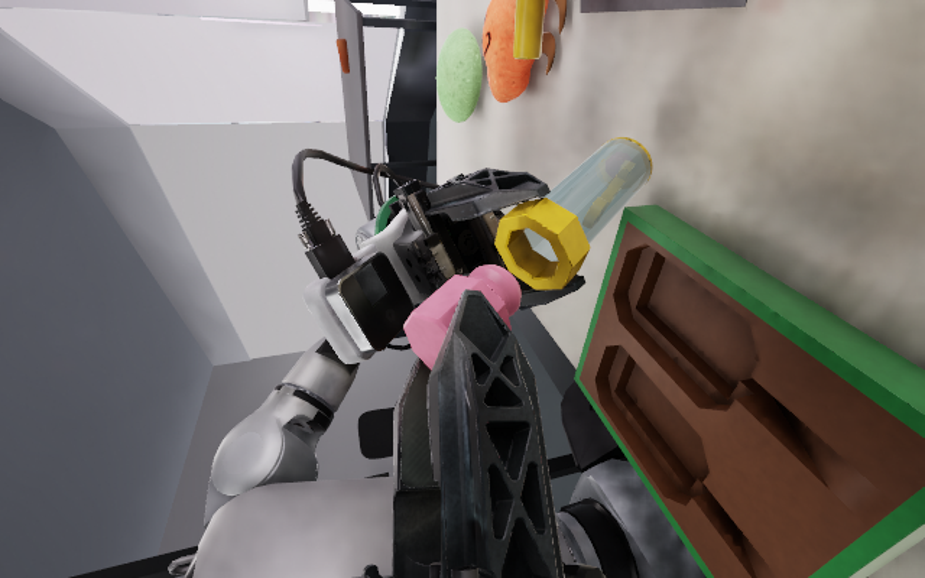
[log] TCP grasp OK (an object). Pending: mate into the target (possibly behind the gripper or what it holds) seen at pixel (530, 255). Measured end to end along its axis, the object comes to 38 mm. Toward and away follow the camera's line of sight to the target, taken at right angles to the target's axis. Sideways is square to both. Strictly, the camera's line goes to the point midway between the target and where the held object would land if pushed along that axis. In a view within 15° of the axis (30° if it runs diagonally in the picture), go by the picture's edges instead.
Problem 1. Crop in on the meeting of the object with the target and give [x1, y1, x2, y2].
[360, 200, 560, 400]
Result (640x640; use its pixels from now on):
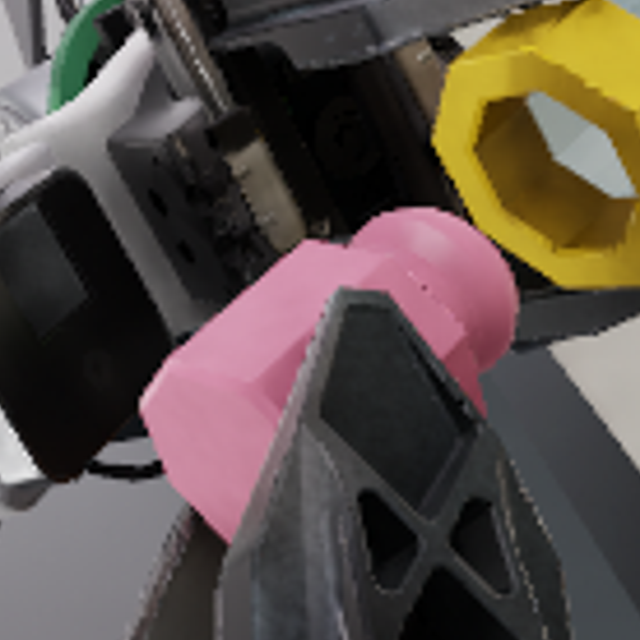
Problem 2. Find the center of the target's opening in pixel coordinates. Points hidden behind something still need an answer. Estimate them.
(548, 177)
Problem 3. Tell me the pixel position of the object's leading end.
(449, 274)
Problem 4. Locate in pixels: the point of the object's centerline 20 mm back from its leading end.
(348, 375)
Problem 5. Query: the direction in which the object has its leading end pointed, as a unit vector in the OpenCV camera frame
[0.60, -0.55, 0.58]
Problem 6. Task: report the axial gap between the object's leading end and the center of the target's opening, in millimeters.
22.0
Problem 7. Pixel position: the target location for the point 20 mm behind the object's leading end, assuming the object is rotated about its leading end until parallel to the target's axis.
(339, 380)
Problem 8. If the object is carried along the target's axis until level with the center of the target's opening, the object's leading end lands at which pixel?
(555, 172)
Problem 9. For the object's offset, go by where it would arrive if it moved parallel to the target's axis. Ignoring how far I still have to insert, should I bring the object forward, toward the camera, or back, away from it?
I should bring it back.
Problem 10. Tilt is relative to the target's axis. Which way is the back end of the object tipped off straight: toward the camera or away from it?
The back end is tipped toward the camera.
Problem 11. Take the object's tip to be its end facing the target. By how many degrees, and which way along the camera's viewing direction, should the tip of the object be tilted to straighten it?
6° toward the camera
